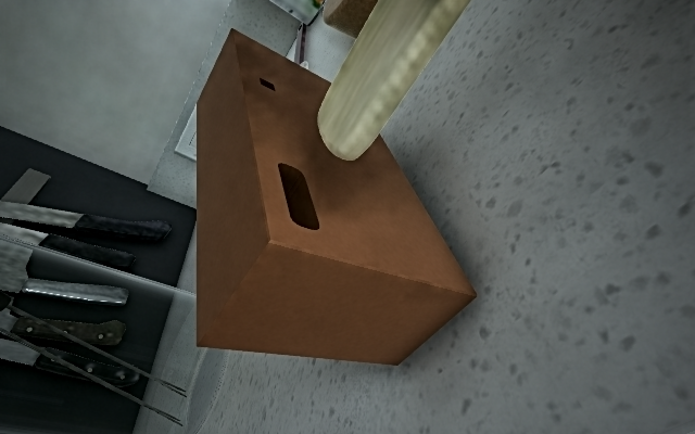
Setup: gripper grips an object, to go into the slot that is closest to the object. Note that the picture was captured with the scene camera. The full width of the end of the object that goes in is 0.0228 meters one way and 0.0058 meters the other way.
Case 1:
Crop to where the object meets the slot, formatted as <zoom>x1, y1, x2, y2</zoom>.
<zoom>100, 0, 440, 340</zoom>
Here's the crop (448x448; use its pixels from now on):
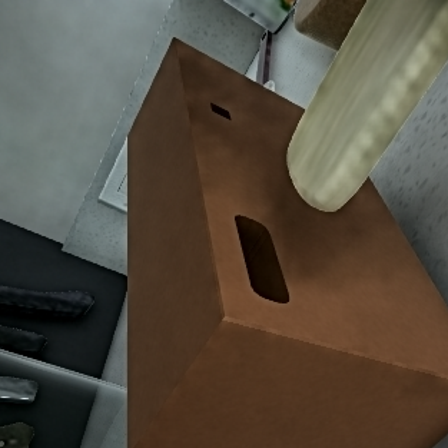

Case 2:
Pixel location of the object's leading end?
(302, 192)

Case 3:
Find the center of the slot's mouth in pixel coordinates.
(261, 256)

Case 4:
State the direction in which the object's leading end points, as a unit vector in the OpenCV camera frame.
[-0.53, 0.73, 0.42]

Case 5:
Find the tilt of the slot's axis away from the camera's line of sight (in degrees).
61 degrees

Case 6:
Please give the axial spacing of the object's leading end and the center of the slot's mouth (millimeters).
16 mm

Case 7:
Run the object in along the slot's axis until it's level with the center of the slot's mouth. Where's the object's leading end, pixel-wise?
(258, 257)

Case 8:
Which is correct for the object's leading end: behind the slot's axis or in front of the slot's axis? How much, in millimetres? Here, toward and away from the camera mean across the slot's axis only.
in front, 1 mm

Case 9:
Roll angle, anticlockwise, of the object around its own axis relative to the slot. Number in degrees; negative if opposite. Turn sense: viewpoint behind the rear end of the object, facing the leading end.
2

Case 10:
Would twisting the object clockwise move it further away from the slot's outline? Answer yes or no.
No
